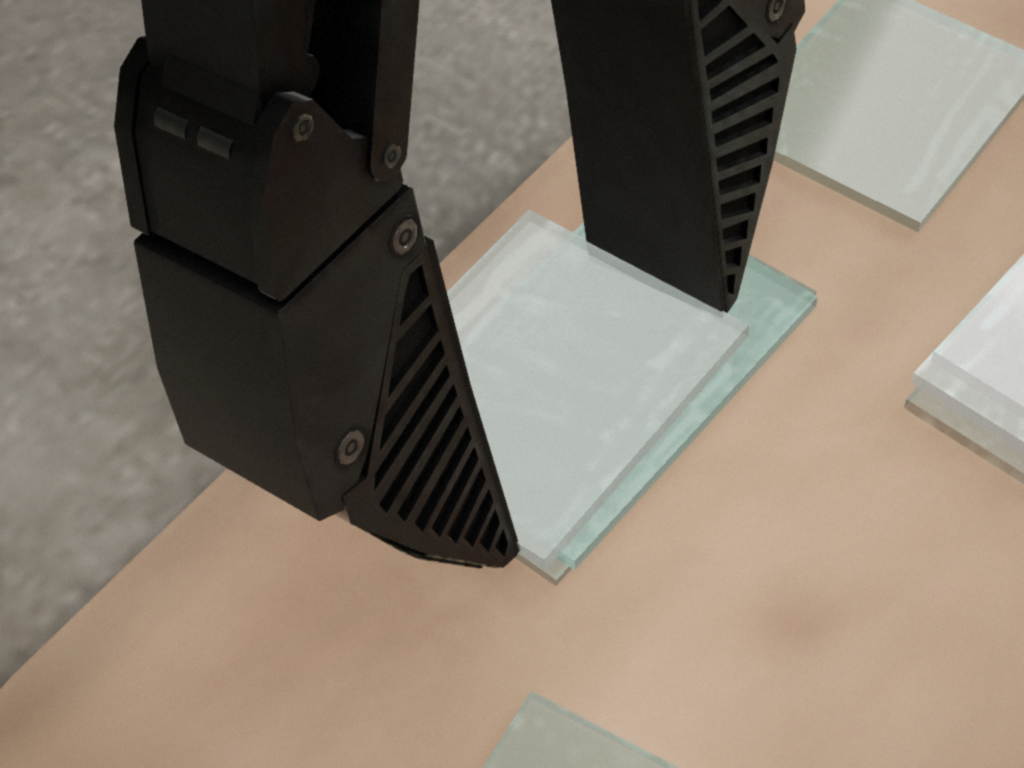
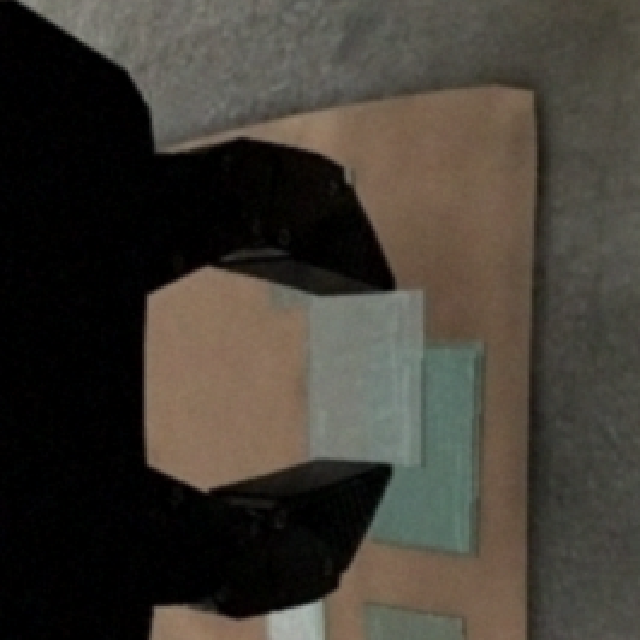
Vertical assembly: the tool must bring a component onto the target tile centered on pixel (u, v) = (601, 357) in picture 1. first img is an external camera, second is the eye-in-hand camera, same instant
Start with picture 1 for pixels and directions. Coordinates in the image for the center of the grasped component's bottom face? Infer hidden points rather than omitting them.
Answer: (537, 383)
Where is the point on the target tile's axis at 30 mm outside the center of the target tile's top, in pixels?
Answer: (605, 249)
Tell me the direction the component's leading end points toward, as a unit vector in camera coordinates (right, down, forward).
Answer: [0.06, 0.62, 0.79]
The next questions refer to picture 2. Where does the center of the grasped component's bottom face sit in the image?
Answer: (365, 377)
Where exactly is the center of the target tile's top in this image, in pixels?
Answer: (415, 448)
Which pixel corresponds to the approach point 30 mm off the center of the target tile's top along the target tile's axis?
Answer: (369, 458)
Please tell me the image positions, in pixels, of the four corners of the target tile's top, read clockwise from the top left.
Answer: (366, 346), (476, 349), (469, 555), (363, 537)
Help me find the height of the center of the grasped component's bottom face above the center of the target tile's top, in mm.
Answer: 24.6 mm
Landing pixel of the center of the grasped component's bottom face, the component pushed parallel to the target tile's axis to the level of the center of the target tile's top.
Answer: (402, 377)
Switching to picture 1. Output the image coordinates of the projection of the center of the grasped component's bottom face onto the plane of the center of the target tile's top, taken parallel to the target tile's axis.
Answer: (538, 468)
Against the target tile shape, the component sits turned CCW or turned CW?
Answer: CCW
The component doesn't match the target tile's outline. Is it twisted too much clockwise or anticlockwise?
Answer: anticlockwise
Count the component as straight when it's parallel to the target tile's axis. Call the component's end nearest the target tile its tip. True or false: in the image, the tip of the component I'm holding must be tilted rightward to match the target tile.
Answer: False
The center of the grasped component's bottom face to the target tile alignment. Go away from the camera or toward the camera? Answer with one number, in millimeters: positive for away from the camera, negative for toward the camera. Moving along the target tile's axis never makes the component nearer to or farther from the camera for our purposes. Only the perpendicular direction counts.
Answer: 23.6
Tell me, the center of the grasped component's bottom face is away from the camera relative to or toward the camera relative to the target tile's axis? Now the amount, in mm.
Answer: toward, 23.6 mm
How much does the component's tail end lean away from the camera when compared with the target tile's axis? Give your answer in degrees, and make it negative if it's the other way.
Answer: 2
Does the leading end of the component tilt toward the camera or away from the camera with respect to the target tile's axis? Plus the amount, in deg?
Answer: toward, 2°
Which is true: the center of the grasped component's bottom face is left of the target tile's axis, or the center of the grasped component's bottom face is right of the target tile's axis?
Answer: left
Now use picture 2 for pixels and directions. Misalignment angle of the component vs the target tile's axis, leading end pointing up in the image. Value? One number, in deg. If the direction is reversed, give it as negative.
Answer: 1
